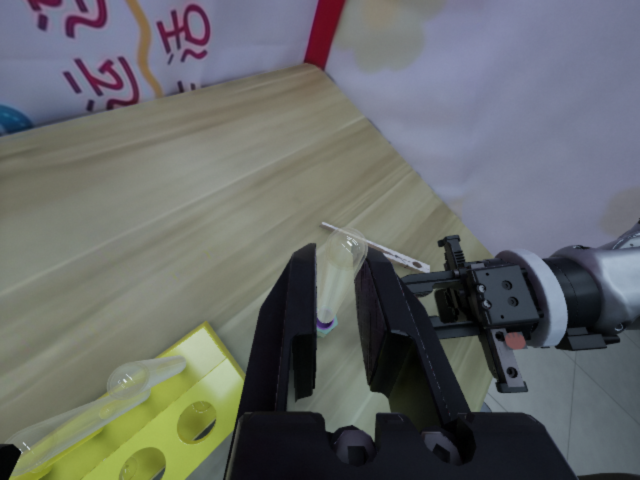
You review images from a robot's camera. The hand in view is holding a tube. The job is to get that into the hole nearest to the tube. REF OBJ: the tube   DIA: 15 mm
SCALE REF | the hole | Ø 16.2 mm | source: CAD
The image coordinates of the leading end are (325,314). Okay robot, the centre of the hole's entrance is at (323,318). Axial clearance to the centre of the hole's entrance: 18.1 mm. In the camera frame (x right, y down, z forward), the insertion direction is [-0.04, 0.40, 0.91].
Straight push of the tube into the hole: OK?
Not yet. Move the tube 0.5 mm left and 1.8 mm down in the image. Then push it straight in.
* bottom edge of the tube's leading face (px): (325,323)
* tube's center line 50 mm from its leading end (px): (329,302)
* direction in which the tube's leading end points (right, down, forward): [-0.03, 0.42, 0.91]
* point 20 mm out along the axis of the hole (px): (325,315)
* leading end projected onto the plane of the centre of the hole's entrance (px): (324,316)
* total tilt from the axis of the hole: 1°
